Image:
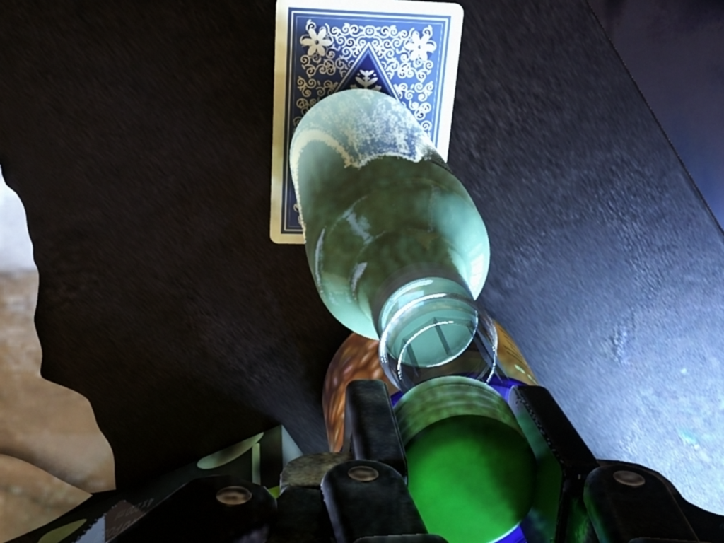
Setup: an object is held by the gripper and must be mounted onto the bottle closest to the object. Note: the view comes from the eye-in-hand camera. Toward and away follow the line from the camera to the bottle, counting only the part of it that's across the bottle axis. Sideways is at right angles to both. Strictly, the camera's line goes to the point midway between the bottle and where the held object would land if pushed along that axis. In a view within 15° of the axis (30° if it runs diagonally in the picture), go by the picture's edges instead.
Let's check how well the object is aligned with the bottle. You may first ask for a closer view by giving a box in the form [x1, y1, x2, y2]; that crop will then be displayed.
[260, 220, 560, 520]
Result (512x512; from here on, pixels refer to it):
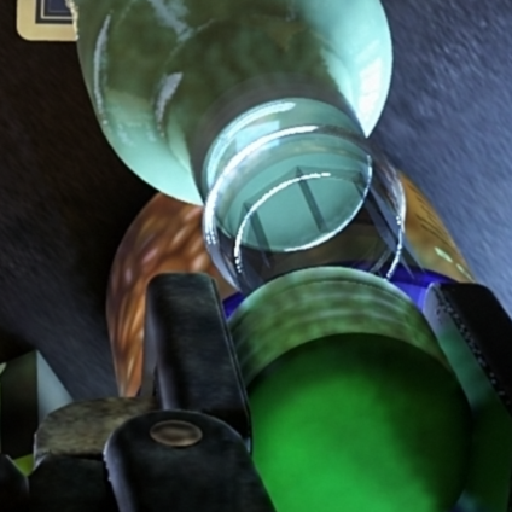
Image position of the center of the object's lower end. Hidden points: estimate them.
(323, 374)
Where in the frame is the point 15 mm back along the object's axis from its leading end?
(346, 439)
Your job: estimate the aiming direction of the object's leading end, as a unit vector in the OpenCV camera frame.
[-0.05, -0.25, 0.97]
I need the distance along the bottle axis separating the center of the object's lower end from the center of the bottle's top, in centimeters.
0.83 cm
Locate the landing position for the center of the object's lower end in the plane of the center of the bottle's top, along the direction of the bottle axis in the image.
(307, 332)
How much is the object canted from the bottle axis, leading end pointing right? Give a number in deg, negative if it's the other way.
0
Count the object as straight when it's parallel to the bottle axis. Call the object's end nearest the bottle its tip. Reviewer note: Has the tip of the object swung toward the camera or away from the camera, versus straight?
The tip has swung 12° away from the camera.
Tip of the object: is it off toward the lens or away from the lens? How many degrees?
Away from the lens, 12°
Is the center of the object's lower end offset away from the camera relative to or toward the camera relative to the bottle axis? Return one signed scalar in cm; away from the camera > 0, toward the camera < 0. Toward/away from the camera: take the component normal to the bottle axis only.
0.30
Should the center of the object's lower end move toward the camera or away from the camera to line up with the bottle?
toward
